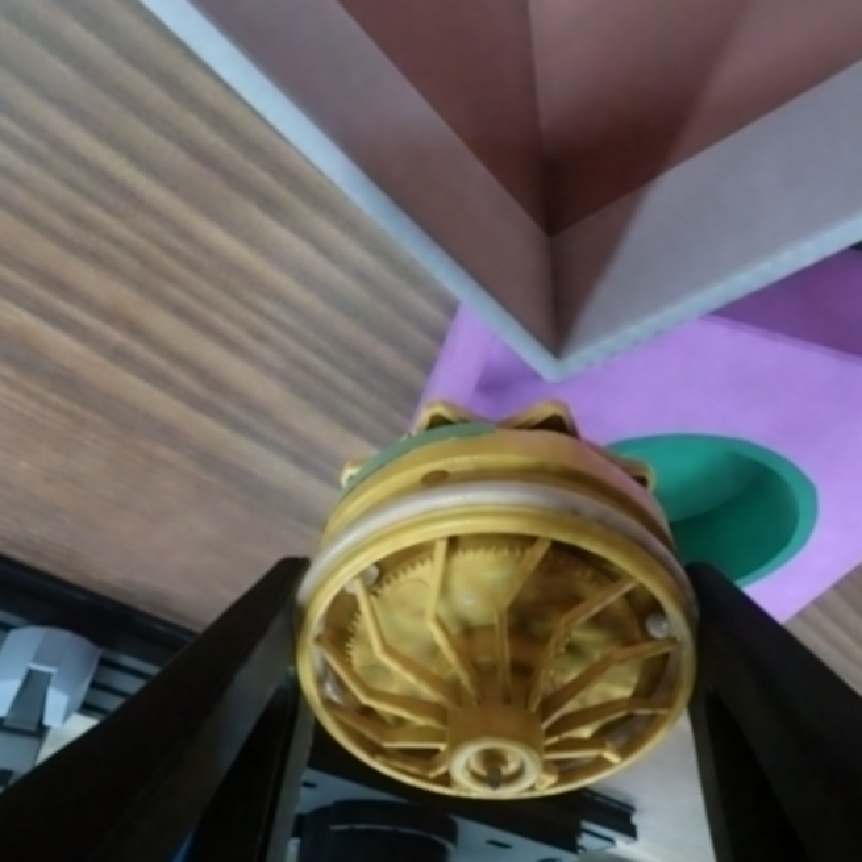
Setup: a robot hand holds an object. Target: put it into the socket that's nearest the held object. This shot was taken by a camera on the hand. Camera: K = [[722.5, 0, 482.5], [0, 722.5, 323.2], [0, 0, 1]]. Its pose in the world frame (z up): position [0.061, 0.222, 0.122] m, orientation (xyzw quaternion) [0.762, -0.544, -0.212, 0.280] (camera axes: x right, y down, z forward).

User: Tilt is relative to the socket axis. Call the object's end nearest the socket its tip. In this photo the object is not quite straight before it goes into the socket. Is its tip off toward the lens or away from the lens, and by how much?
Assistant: Away from the lens, 16°

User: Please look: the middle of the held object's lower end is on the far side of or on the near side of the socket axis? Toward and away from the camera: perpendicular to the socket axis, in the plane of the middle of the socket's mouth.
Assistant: near side

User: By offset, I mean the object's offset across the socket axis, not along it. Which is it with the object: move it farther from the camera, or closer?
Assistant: Move it farther from the camera, 39 mm.

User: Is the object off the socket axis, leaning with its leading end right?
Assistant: no

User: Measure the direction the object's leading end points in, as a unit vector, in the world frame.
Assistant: [-0.25, -0.09, -0.96]

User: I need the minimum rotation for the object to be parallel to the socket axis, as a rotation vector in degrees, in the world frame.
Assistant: [5, -15, 0]

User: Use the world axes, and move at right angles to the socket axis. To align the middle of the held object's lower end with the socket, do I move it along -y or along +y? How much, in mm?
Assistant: -y, 43 mm

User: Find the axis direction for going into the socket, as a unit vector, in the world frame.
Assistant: [0.00, 0.00, -1.00]
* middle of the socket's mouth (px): [660, 531]
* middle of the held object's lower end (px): [497, 532]
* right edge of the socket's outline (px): [800, 521]
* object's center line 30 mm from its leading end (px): [495, 714]
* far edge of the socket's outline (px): [660, 598]
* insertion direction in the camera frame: [0.02, -0.66, 0.75]
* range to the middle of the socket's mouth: 15.9 cm
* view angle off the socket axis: 58 deg
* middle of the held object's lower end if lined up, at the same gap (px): [682, 642]
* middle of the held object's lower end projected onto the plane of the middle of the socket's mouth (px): [498, 417]
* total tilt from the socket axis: 16 deg
